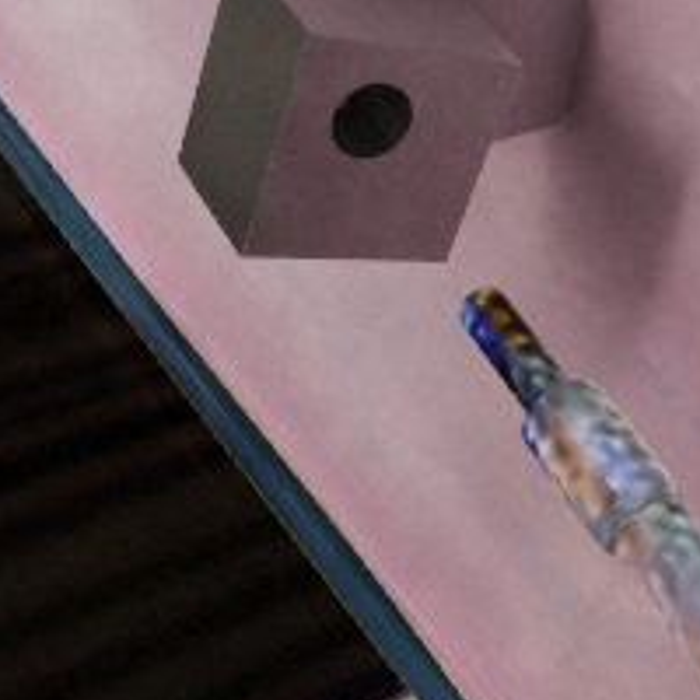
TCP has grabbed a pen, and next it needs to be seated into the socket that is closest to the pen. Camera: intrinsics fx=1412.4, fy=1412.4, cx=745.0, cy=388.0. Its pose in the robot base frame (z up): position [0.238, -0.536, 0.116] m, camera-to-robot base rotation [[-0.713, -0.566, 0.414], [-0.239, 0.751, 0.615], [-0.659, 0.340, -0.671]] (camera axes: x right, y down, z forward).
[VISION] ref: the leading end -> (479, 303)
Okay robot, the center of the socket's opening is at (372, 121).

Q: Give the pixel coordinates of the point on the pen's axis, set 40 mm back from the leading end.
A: (659, 544)
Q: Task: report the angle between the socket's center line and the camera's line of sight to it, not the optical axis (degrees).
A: 40°
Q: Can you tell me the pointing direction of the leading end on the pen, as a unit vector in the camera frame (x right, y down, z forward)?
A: [-0.56, -0.64, 0.53]
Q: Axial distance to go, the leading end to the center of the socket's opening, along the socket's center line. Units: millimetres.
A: 34 mm
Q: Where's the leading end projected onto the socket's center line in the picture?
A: (497, 275)
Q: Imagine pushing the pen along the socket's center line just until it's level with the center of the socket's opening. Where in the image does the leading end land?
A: (356, 147)
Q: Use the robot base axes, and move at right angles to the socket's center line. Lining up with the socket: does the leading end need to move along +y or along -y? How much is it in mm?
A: -y, 4 mm
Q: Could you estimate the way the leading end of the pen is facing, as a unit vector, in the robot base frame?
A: [0.98, -0.02, -0.21]
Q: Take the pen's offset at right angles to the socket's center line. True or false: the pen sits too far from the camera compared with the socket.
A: True
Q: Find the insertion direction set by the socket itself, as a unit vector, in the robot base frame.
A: [0.98, 0.00, -0.20]
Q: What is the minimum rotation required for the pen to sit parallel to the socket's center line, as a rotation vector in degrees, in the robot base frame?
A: [0, 0, 1]
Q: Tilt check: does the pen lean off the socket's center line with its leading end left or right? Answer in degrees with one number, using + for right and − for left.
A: 1
